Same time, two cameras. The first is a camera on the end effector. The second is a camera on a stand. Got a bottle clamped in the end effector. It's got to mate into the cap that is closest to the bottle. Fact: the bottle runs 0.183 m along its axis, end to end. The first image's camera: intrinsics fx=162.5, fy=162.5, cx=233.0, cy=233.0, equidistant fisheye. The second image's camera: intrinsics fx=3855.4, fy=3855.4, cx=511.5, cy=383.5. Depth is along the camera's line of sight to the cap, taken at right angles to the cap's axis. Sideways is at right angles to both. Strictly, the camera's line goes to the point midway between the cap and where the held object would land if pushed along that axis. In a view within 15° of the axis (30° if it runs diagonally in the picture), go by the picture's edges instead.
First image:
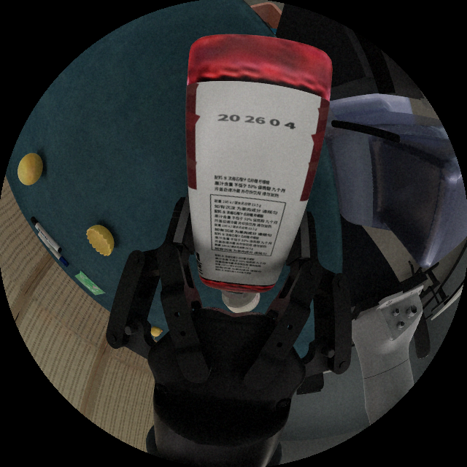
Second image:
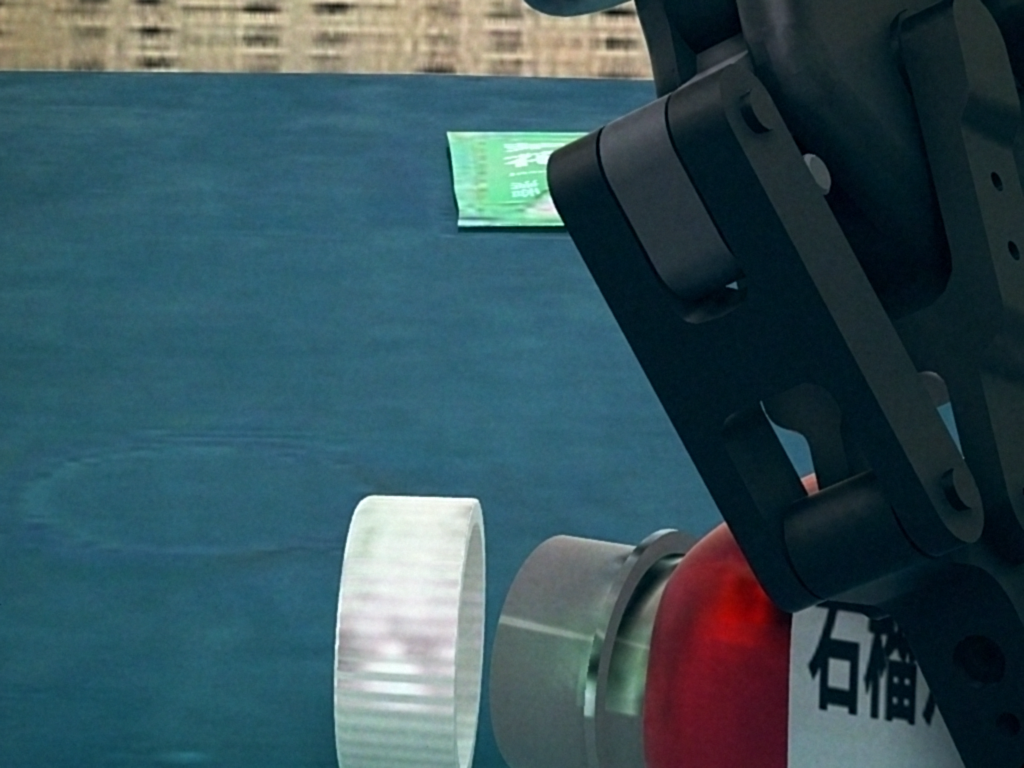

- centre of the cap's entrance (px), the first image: (239, 291)
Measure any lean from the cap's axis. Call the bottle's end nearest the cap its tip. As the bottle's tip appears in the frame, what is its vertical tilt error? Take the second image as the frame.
Tip tilted up
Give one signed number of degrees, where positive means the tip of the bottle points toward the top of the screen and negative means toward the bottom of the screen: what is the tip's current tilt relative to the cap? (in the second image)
6
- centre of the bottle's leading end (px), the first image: (235, 285)
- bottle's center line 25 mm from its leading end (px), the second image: (714, 684)
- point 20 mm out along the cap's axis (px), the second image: (617, 654)
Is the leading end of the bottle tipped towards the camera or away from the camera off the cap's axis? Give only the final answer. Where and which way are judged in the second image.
away
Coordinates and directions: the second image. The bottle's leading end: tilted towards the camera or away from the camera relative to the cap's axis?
away
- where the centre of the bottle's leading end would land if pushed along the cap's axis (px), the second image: (470, 651)
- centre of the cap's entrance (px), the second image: (470, 647)
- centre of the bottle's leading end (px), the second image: (547, 655)
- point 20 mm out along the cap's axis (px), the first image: (232, 280)
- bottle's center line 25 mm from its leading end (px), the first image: (237, 270)
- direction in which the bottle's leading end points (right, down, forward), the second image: [-0.88, -0.12, 0.46]
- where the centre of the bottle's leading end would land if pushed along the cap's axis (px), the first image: (238, 290)
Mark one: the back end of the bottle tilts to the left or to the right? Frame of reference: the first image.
right
